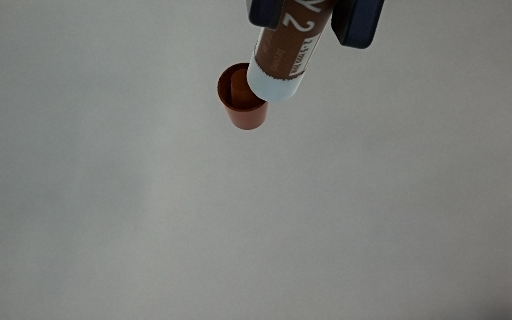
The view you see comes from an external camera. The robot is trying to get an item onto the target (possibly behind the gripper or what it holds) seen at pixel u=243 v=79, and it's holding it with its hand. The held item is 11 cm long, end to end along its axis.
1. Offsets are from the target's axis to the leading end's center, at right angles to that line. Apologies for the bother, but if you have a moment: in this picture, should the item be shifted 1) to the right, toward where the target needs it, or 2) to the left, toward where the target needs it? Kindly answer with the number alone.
2
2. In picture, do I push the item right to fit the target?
No
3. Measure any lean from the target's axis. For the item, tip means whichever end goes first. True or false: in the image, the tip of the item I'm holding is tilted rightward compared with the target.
False
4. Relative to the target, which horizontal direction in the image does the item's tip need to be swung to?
Right
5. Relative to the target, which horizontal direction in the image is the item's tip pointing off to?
Left
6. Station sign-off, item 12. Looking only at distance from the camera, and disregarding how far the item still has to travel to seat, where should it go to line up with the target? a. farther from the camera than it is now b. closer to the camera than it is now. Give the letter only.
a
